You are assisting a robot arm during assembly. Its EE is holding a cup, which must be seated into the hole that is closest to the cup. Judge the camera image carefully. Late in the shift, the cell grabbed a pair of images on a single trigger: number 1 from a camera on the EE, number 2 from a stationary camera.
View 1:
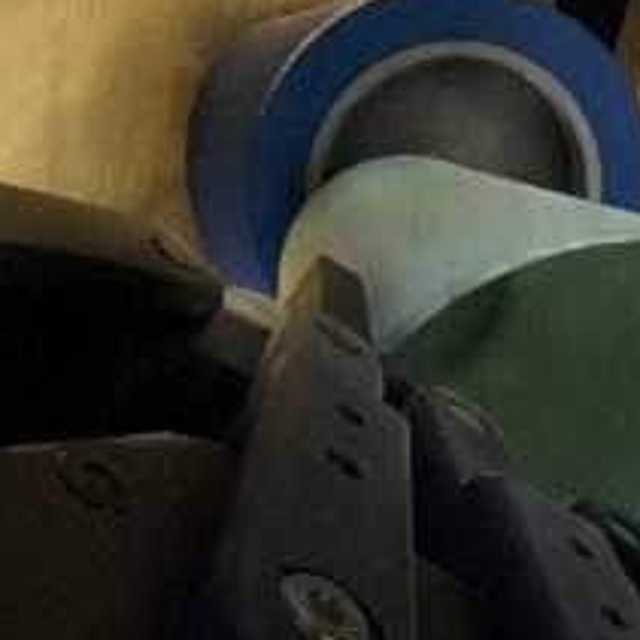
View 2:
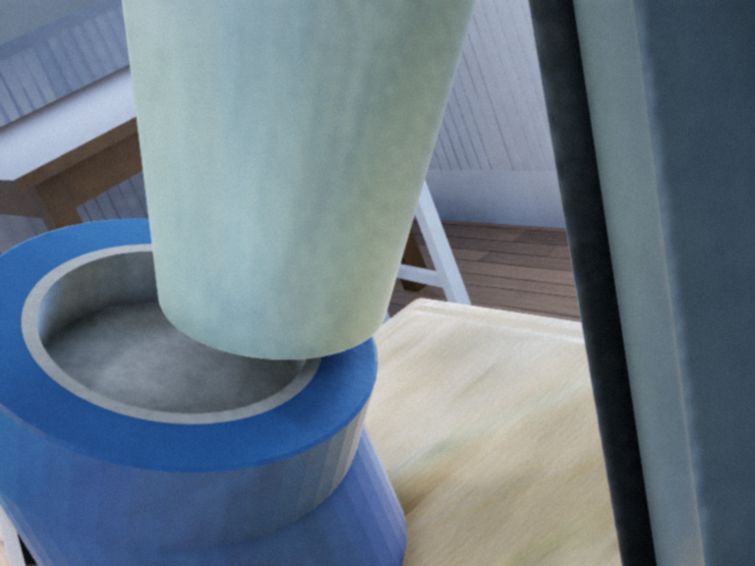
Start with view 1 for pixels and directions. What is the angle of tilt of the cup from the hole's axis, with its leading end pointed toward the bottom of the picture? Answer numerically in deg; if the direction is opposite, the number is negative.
-2

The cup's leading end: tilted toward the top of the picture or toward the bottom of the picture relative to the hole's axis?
Up

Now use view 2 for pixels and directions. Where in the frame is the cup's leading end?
[273, 303]

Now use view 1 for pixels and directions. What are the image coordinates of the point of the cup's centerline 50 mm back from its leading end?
[453, 347]

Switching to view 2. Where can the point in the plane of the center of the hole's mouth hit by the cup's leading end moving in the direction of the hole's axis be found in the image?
[269, 324]

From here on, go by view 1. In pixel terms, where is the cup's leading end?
[397, 270]

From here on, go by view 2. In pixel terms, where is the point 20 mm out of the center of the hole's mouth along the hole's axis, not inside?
[187, 255]

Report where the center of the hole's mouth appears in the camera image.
[177, 324]

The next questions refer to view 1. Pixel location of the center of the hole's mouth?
[456, 189]

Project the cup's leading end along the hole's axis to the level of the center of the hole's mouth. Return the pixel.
[395, 263]

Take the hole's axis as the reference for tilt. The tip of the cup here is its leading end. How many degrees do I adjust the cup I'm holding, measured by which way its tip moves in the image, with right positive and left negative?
8°

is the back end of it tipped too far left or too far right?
right

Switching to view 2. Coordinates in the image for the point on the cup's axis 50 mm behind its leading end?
[289, 109]

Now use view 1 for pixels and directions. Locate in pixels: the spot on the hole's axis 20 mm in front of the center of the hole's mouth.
[467, 207]

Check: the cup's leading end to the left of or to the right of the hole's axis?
Left

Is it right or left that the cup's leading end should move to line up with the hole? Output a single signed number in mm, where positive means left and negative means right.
-14.7

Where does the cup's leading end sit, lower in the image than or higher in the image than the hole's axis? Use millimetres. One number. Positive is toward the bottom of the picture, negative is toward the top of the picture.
17.6

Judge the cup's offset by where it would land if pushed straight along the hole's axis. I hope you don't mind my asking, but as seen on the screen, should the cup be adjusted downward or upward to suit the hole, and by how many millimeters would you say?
Upward, 17.6 mm
